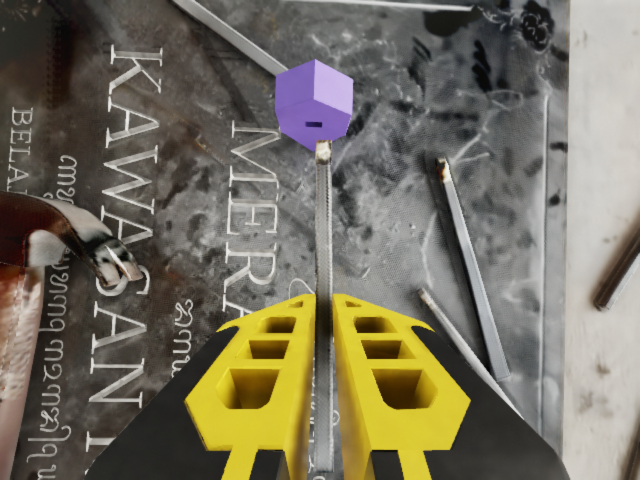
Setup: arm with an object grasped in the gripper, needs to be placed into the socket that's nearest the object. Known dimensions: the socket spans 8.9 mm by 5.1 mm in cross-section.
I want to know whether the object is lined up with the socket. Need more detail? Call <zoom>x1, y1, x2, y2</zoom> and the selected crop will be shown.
<zoom>250, 50, 450, 250</zoom>
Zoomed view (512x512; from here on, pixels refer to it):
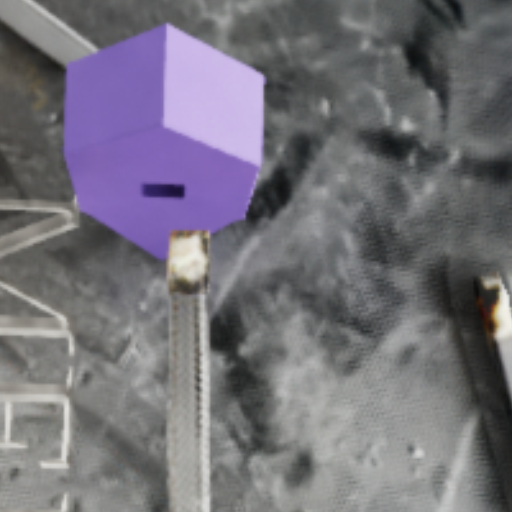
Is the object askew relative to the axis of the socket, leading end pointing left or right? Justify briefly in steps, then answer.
Leading end at (189, 231)
30 mm back along its center line: (189, 408)
If it were straight, that would be at (183, 409)
The difference has a component of 5.5 px right
At about 6.0 px/mm, that's 5.5 / 6.0 = 0.9 mm
Its rear end leans asin(0.9 / 30) = 2° that way, so its leading end points left
So: left
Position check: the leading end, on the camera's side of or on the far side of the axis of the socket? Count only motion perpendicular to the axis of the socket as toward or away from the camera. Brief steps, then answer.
Leading end at (189, 231), socket at (162, 190)
Gap along the axis ≈ 15.6 mm
Pushed straight in, it lands at (192, 138)
Its miss has a component of 53.1 px towards the camera
Scale that way ≈ 3.09 px/mm
Offset = 53.1 / 3.09 = 17.2 mm
So: camera's side
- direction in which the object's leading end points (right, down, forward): [0.00, -1.00, 0.04]
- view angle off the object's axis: 64°
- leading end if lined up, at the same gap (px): (160, 269)
